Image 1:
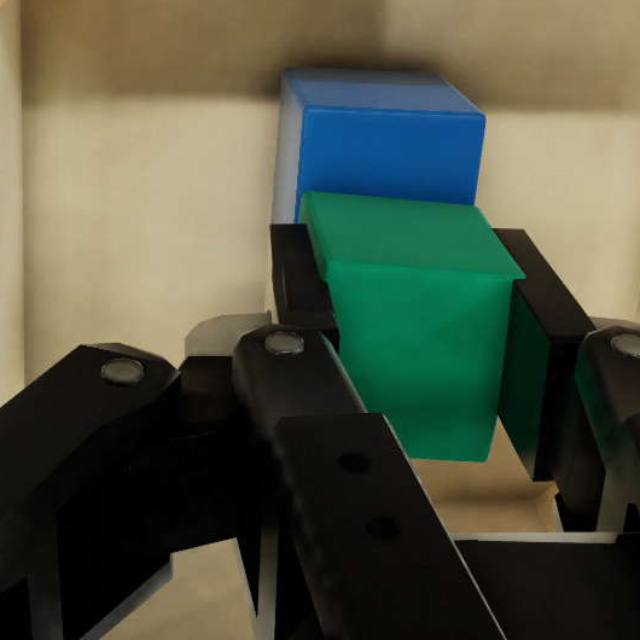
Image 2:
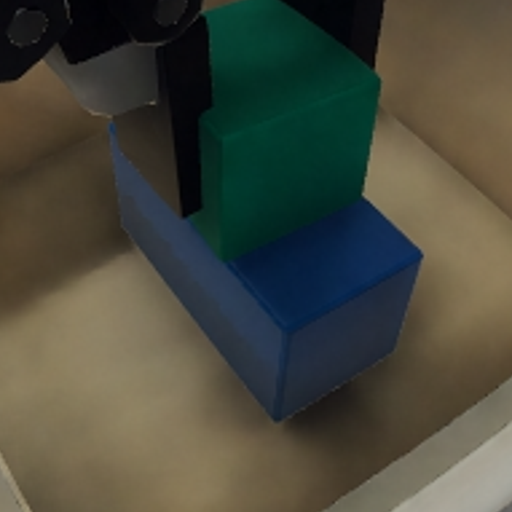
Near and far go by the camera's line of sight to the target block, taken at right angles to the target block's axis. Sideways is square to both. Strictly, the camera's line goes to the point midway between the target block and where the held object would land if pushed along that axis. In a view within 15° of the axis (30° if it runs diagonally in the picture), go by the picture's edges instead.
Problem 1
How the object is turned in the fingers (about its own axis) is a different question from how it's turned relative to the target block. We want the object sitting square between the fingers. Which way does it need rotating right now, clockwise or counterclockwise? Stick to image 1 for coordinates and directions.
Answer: It needs rotating counterclockwise, by 5°.

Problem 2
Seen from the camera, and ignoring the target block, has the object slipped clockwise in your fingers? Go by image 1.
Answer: Yes

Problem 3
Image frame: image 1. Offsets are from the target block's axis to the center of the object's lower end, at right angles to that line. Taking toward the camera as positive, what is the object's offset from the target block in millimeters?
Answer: 1.0 mm

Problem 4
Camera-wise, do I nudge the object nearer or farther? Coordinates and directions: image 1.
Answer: farther

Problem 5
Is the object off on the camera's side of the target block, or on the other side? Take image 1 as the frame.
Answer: the camera's side

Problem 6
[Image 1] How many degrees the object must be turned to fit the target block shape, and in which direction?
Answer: 3° counterclockwise

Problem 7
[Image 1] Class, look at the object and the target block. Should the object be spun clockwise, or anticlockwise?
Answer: anticlockwise
